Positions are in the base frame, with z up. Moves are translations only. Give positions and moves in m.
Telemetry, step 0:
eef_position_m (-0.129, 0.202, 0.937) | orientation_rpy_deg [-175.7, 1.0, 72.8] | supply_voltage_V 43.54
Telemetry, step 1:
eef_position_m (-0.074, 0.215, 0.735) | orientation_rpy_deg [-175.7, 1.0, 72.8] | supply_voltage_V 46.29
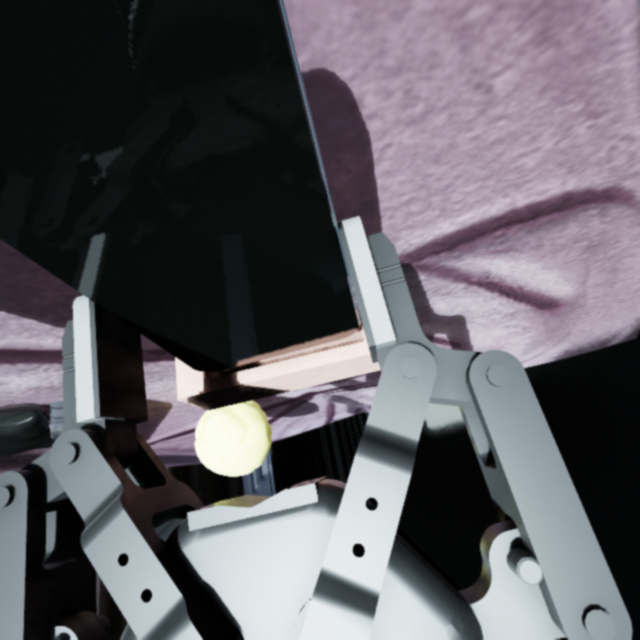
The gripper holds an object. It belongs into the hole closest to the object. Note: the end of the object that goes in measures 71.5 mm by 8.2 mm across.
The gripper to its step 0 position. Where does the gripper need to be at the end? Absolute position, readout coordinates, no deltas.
(-0.129, 0.202, 0.937)
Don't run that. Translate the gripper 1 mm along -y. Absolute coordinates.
(-0.074, 0.214, 0.735)
